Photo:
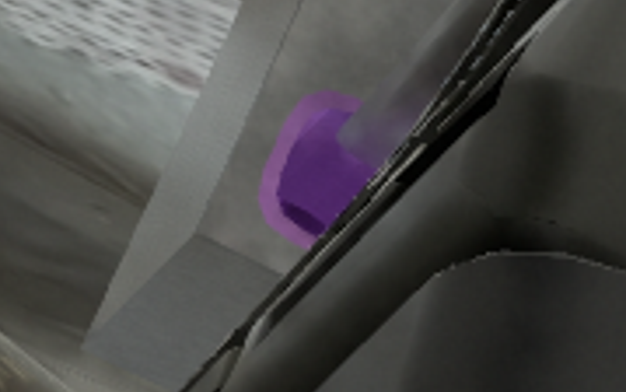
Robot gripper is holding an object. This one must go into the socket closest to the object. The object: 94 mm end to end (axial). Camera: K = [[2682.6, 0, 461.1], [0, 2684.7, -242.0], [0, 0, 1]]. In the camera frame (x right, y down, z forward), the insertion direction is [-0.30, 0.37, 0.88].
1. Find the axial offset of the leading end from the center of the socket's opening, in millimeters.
2.6 mm
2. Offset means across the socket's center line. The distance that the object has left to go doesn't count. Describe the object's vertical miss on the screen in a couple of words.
Too far up
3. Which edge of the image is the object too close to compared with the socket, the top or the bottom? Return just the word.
top
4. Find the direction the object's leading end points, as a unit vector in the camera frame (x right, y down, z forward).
[-0.43, 0.46, 0.78]
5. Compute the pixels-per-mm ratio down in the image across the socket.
13.6
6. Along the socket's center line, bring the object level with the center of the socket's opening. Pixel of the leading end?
[368, 163]
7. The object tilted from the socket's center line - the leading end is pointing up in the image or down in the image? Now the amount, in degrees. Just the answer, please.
down, 7 deg
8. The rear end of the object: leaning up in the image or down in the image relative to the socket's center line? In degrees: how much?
up, 7 deg
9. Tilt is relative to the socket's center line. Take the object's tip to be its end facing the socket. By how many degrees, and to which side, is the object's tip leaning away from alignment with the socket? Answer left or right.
8 degrees, left
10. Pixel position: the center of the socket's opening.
[349, 181]
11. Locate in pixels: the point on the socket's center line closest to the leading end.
[359, 173]
